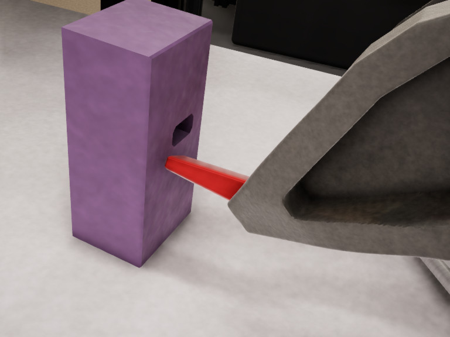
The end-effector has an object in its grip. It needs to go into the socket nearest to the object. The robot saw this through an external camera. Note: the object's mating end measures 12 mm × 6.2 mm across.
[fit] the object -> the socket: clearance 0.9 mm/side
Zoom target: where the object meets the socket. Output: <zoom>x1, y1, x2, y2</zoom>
<zoom>100, 80, 260, 240</zoom>
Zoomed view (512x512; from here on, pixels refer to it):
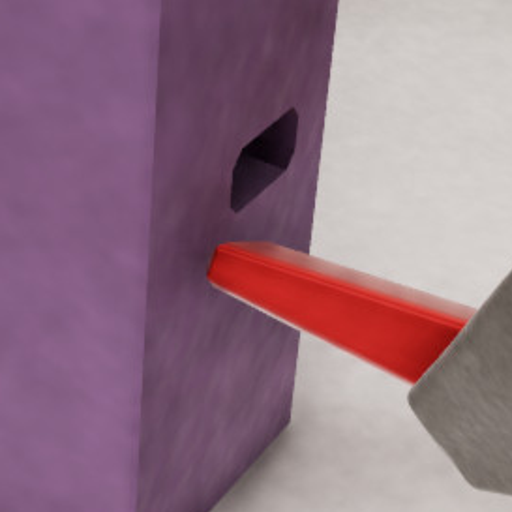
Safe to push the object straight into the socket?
Not yet. Turn the object 29° counterclockwise, as seen from its tail end. Move the object 0.0108 m up in the image and 0.0067 m away from the camera. Then slide it straight in.
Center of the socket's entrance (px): (264,159)
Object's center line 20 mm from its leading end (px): (405,331)
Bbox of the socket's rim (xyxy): [229, 109, 298, 211]
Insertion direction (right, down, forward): [-0.89, -0.35, 0.29]
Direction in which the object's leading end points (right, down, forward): [-0.88, -0.36, 0.30]
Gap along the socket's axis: 0.0031 m
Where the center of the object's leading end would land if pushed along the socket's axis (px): (202,248)
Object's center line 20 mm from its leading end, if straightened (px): (406,329)
